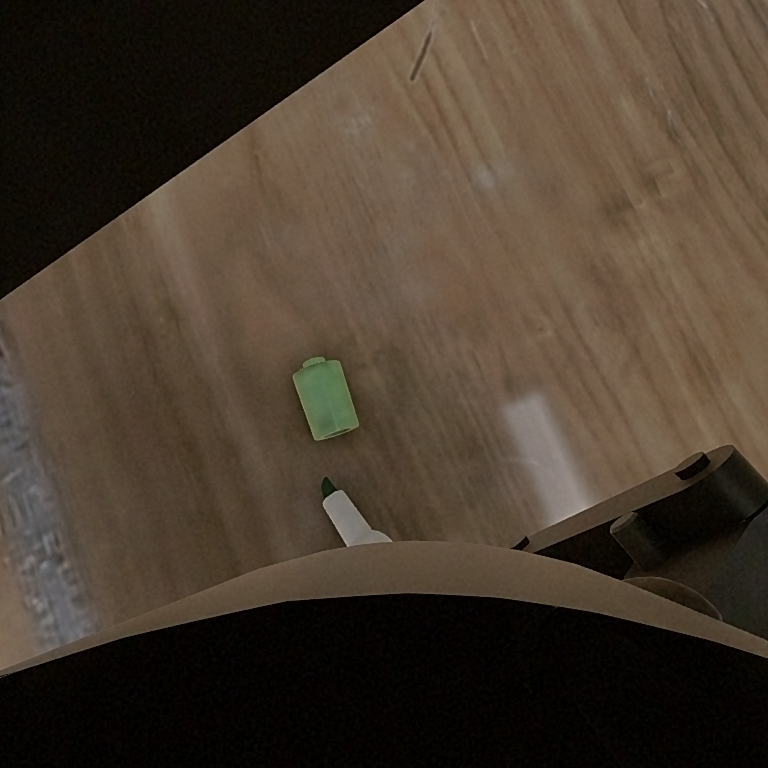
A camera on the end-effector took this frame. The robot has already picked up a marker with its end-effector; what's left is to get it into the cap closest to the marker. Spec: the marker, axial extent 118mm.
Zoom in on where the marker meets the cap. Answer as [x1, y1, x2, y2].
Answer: [200, 410, 380, 590]
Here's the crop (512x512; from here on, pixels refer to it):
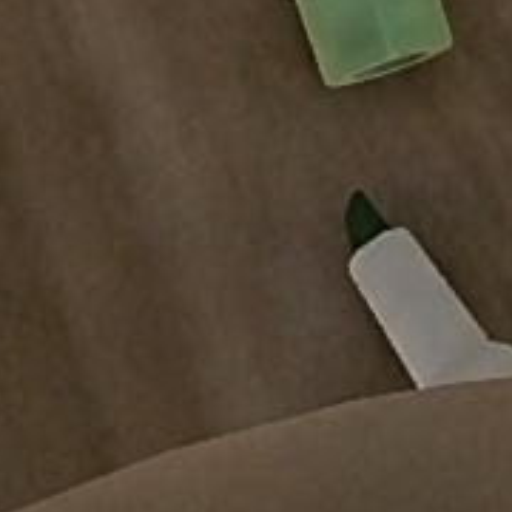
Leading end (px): x=350, y=196
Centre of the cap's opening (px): x=390, y=65
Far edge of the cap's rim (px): x=390, y=69
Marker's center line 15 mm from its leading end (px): x=421, y=302
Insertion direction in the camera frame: [-0.33, -0.93, 0.16]
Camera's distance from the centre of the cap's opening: 18.0 cm
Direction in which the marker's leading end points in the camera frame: [-0.57, -0.73, 0.37]
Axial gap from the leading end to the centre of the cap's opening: 13.0 mm
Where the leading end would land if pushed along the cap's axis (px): x=316, y=90
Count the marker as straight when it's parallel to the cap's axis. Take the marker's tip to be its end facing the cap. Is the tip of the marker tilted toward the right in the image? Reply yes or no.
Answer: no
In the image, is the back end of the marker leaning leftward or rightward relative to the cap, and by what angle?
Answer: Rightward, 15.4°
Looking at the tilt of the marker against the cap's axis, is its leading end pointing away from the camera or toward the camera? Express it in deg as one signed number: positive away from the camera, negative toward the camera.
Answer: 16.1
